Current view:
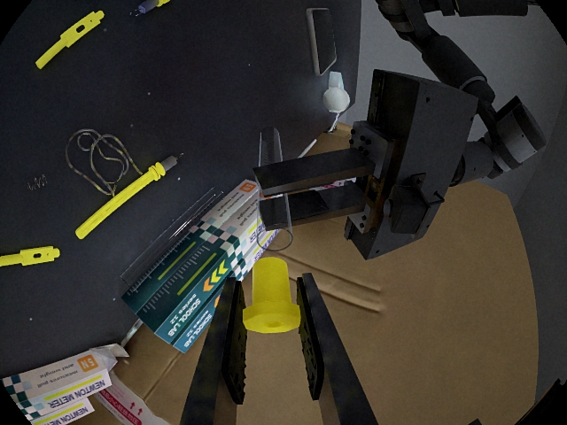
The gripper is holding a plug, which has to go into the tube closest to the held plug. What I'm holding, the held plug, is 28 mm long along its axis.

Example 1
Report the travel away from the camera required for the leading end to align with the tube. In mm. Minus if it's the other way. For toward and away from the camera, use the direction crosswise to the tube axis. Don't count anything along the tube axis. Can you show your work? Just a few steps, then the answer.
Leading end at [269, 266], tube at [274, 240]
Gap along the axis ≈ 16.4 mm
Pushed straight in, it lands at [269, 240]
Its miss has a component of 0.0 px farther from the camera
Scale that way ≈ 1.3 px/mm
Offset = 0.0 / 1.3 = 0.0 mm
=> 0.0
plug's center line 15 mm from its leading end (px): [271, 295]
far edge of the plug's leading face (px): [270, 275]
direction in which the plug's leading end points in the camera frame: [-0.08, -0.68, 0.73]
